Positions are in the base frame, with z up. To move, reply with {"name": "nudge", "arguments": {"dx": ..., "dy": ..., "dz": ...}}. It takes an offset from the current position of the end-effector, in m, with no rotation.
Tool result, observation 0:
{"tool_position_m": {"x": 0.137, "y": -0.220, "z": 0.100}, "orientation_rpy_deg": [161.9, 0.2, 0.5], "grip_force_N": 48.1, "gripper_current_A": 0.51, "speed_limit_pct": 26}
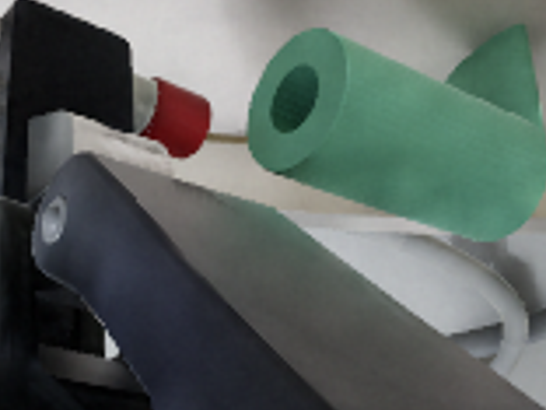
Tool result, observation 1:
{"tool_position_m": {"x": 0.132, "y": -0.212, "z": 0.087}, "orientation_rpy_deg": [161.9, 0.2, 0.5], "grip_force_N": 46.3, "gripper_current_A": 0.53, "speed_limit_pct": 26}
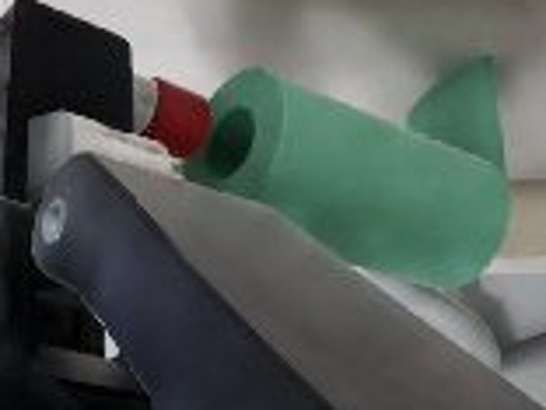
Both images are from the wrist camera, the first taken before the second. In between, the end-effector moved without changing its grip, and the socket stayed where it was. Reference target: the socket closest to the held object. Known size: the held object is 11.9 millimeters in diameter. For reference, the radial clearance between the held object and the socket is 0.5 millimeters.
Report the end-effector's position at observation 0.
{"x": 0.137, "y": -0.220, "z": 0.100}
